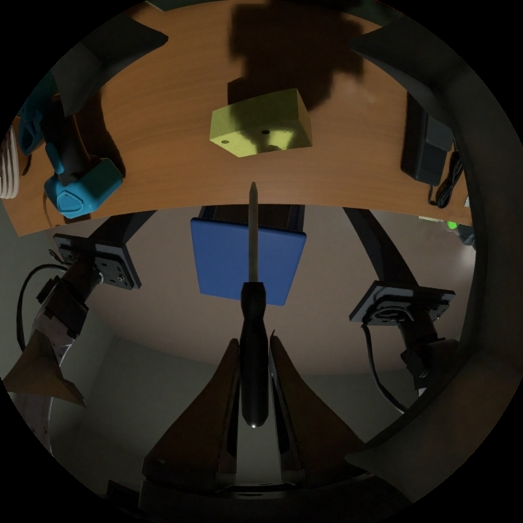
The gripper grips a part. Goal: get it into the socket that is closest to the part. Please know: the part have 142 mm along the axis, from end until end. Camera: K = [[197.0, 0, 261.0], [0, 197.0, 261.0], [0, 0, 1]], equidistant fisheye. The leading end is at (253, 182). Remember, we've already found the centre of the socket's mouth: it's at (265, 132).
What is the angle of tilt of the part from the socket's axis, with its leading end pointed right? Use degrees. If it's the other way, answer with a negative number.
-1
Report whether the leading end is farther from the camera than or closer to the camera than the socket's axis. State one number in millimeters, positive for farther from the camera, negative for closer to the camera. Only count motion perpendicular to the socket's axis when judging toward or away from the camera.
0.3
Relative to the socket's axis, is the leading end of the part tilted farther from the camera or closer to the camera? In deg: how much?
14° farther
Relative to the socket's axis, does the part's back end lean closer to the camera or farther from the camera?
closer
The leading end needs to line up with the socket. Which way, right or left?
right
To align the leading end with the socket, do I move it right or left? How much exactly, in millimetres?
6.7 mm right
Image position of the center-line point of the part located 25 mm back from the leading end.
(253, 223)
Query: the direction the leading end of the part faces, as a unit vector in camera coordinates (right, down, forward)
[-0.01, -0.99, 0.11]
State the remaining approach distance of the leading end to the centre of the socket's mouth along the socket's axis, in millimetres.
33.5 mm
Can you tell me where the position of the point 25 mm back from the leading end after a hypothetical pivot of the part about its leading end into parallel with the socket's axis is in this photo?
(253, 225)
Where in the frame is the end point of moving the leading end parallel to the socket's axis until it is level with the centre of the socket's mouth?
(254, 132)
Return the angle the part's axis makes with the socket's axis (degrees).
14
